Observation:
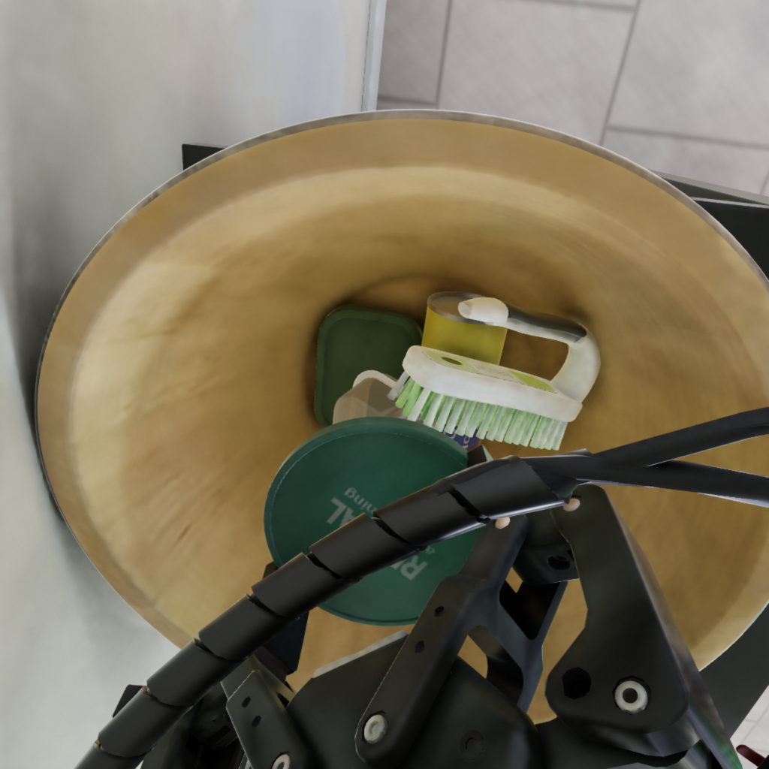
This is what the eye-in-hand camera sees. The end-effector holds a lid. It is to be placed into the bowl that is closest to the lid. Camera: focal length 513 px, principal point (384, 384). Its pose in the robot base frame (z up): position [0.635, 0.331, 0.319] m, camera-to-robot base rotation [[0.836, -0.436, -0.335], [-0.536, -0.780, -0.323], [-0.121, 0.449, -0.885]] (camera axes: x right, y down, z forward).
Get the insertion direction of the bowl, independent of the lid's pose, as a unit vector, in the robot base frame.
[0.00, 0.00, -1.00]

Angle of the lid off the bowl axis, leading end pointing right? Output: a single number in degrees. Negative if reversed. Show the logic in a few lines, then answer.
Leading end at (382, 522)
10 mm back along its center line: (379, 538)
If it were straight, that would be at (378, 541)
The difference has a component of 0.8 px right
At about 2.78 px/mm, that's 0.8 / 2.78 = 0.3 mm
Its back end leans asin(0.3 / 10) = 2° that way, so its leading end points left
Final answer: -2

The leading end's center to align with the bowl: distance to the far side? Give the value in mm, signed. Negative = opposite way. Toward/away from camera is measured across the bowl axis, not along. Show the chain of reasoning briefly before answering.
Leading end at (382, 522), bowl at (396, 525)
Gap along the axis ≈ 19.8 mm
Pushed straight in, it lands at (388, 489)
Its miss has a component of 34.6 px to the near side
Scale that way ≈ 1.85 px/mm
Offset = 34.6 / 1.85 = 18.7 mm
Final answer: 18.7

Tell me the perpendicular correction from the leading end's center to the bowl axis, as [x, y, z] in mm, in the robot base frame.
[-7.4, -18.1, 0.0]

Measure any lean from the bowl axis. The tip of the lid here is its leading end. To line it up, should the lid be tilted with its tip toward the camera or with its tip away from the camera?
Tilt it 7° with its tip toward the camera.

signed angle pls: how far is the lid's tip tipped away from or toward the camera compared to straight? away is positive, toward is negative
+7°
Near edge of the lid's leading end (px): (397, 417)
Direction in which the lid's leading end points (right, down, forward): [0.08, -0.34, 0.94]
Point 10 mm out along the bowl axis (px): (393, 542)
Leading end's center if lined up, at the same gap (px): (391, 560)
